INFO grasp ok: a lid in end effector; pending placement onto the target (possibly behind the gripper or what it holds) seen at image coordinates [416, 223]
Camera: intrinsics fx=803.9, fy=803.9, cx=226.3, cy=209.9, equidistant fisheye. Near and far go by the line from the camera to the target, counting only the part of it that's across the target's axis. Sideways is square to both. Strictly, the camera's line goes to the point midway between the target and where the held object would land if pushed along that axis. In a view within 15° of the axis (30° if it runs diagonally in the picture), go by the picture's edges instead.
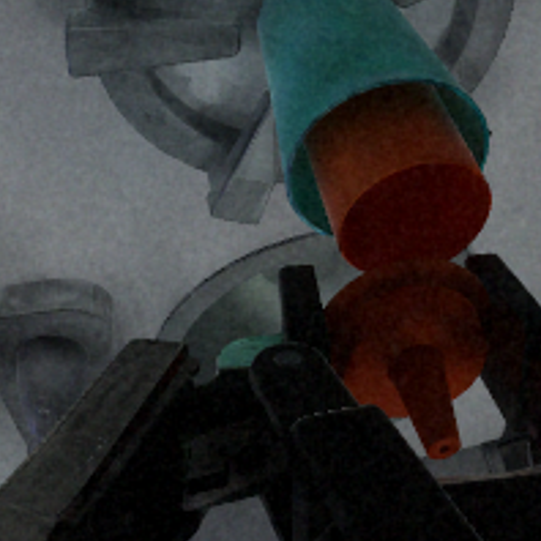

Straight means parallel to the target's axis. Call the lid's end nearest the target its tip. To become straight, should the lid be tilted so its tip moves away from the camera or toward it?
It should be tilted so its tip moves toward the camera.

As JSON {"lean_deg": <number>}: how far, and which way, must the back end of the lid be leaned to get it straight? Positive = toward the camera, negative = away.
{"lean_deg": -9}

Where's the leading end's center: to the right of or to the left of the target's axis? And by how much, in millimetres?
left, 10 mm

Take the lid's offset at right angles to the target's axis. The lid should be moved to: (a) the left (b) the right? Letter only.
b

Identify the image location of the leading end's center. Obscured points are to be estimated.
[403, 329]

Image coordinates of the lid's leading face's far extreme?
[425, 383]

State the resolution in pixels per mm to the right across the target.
4.7

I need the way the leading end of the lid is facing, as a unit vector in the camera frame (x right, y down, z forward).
[-0.08, -0.57, 0.82]

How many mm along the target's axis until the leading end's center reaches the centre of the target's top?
24 mm

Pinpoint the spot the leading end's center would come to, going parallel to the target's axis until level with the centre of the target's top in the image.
[371, 240]
